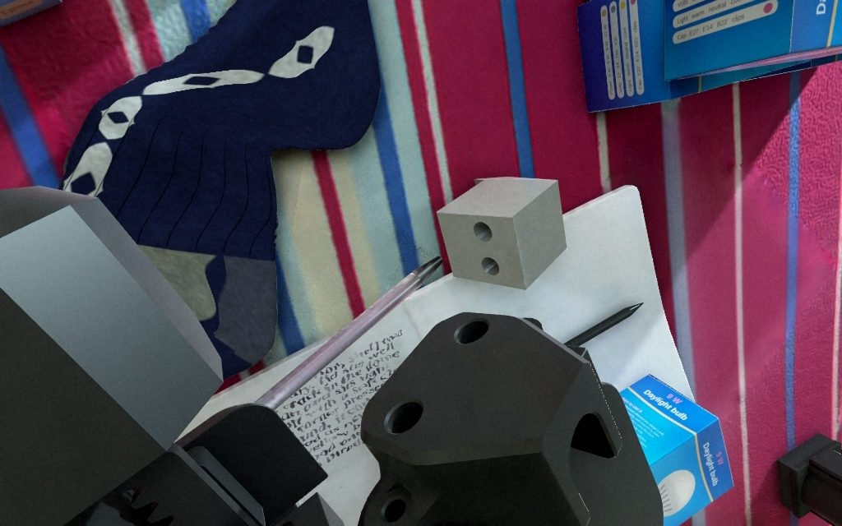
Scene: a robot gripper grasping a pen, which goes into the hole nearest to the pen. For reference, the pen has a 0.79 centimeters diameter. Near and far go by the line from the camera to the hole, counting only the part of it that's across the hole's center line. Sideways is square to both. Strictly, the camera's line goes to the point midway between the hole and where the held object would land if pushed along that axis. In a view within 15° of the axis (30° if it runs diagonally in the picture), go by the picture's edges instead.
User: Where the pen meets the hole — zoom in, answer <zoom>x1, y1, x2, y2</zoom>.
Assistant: <zoom>430, 180, 560, 310</zoom>
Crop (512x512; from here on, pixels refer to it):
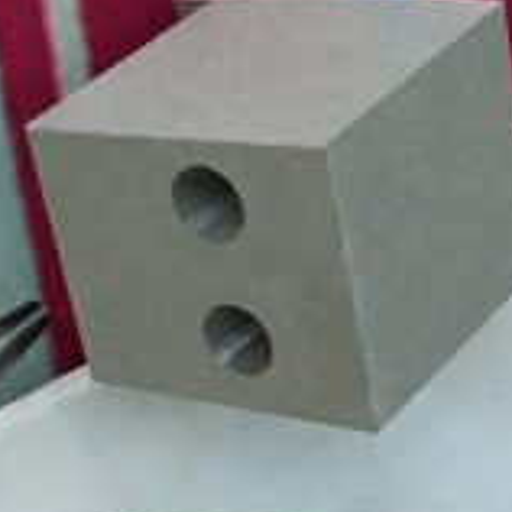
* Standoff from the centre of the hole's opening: 36.7 mm
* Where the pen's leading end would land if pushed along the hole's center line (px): [217, 174]
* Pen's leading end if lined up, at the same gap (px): [37, 339]

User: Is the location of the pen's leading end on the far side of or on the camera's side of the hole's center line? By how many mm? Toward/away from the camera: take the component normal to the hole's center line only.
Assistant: 4.9 mm to the camera's side

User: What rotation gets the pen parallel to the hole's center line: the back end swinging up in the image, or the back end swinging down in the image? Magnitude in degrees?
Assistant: 2° up
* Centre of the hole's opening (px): [207, 204]
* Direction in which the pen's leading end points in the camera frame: [0.70, -0.57, 0.42]
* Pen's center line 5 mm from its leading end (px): [16, 332]
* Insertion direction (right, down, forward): [0.64, -0.48, 0.59]
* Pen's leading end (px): [45, 308]
